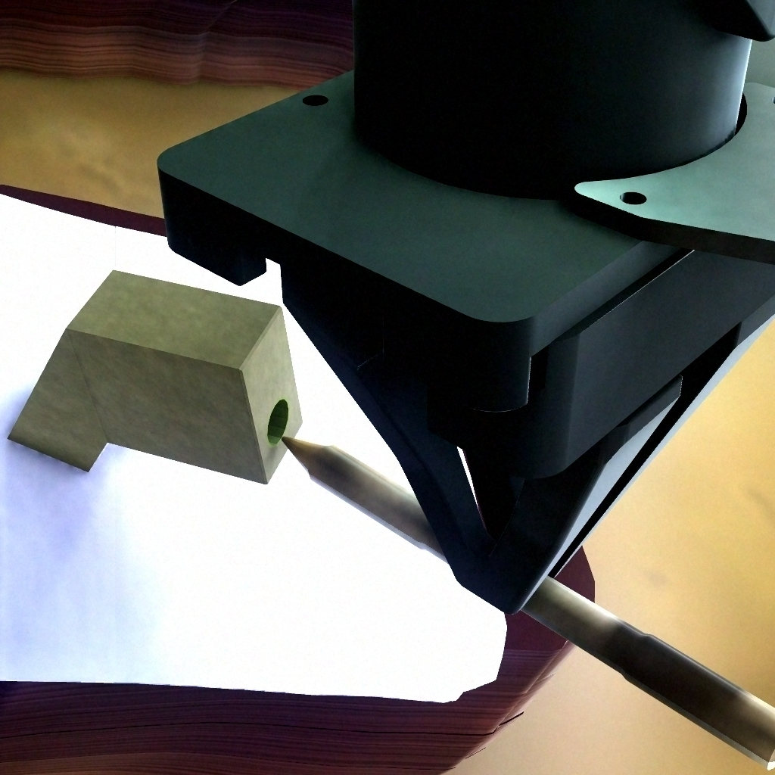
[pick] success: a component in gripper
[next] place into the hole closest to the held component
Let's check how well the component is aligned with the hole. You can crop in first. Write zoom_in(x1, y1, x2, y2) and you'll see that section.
zoom_in(260, 320, 430, 490)
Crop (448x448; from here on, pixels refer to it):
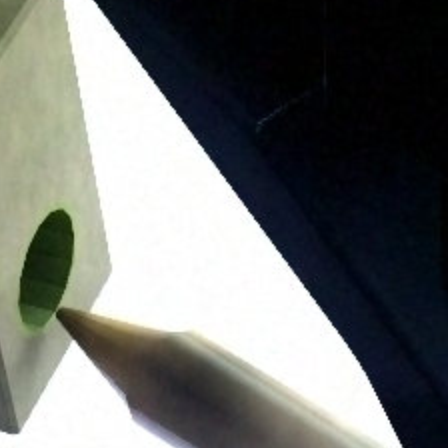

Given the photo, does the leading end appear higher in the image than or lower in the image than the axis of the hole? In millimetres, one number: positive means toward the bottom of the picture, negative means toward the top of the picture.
3.3

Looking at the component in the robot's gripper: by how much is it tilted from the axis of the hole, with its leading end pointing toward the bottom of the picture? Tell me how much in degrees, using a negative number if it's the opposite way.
-14

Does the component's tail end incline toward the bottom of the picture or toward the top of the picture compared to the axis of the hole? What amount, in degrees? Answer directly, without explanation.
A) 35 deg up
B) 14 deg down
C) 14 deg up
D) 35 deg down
B

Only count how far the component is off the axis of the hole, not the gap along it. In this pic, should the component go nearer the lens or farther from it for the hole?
Nearer

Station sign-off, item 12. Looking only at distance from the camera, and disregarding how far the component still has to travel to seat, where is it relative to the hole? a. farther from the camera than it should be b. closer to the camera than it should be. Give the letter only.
a

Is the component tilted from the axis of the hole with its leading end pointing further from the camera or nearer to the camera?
further

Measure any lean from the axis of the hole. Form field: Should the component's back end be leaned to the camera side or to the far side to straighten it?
The back end should be leaned 15° to the far side.

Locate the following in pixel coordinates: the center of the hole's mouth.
(46, 270)

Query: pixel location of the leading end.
(60, 312)

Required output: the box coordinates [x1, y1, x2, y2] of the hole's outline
[18, 209, 74, 330]

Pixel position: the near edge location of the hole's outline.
(23, 263)

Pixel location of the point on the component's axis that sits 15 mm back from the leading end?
(183, 388)

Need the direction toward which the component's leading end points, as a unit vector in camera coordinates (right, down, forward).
[-0.74, -0.41, 0.53]

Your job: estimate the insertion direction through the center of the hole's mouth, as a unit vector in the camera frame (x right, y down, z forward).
[-0.93, -0.22, 0.30]

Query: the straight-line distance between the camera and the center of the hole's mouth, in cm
27.3 cm

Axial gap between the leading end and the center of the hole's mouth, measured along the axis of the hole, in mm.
1.2 mm

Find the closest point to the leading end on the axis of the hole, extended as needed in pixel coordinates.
(58, 273)

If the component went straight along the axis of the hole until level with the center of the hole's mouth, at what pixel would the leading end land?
(48, 309)
